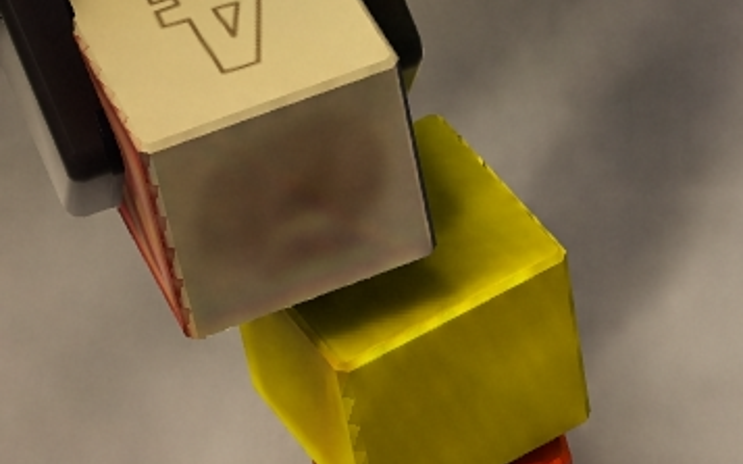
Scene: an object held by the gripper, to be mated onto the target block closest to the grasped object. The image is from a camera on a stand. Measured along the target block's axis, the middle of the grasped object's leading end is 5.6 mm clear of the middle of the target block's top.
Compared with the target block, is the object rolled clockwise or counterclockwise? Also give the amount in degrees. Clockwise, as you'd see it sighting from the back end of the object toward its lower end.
clockwise, 9°
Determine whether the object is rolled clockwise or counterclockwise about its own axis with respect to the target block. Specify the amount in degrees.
clockwise, 9°
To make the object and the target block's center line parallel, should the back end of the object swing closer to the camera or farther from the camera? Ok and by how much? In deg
closer, 2°
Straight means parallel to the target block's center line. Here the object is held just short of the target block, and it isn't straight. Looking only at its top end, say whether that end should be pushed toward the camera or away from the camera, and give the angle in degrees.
Toward the camera, 2°
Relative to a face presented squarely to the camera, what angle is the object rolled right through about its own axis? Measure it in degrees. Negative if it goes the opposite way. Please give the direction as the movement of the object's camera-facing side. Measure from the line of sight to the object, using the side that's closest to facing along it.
11
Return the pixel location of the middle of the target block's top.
(389, 235)
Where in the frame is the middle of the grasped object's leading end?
(271, 222)
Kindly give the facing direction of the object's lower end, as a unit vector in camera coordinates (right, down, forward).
[0.09, 0.71, 0.70]
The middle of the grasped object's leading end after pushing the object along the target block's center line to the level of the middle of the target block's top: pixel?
(279, 258)
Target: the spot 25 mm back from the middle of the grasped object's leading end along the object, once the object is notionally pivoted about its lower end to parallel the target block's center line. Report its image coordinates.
(234, 57)
